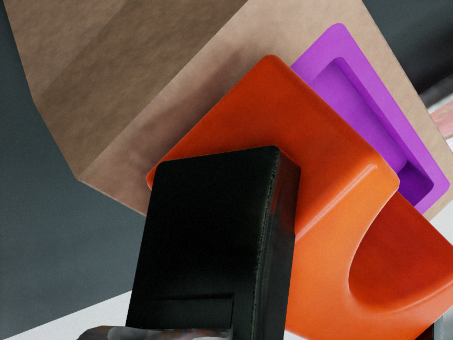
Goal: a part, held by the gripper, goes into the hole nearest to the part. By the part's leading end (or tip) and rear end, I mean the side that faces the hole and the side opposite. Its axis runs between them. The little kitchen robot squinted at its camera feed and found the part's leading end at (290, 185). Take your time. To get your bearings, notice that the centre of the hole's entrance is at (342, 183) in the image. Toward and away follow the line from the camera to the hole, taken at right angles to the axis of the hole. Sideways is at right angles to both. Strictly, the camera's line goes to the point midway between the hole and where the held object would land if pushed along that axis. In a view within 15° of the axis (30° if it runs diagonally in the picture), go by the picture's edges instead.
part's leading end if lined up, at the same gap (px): (362, 205)
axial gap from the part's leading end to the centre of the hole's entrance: 8.0 mm
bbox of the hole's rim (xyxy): [211, 52, 435, 273]
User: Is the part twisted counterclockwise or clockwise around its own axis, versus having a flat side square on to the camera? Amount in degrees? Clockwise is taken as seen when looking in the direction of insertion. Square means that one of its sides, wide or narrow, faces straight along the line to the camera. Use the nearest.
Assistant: 6 degrees counterclockwise
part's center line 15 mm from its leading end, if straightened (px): (333, 234)
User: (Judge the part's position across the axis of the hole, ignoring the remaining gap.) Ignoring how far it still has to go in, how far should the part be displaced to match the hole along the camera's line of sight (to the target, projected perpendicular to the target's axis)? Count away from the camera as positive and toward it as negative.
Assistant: +24.3 mm
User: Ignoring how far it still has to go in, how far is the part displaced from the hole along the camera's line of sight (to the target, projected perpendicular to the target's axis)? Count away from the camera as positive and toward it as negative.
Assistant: -24.3 mm
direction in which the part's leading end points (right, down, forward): [-0.50, -0.63, 0.60]
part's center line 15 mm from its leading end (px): (332, 235)
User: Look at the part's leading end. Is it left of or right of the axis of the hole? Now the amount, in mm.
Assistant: 8.3 mm left
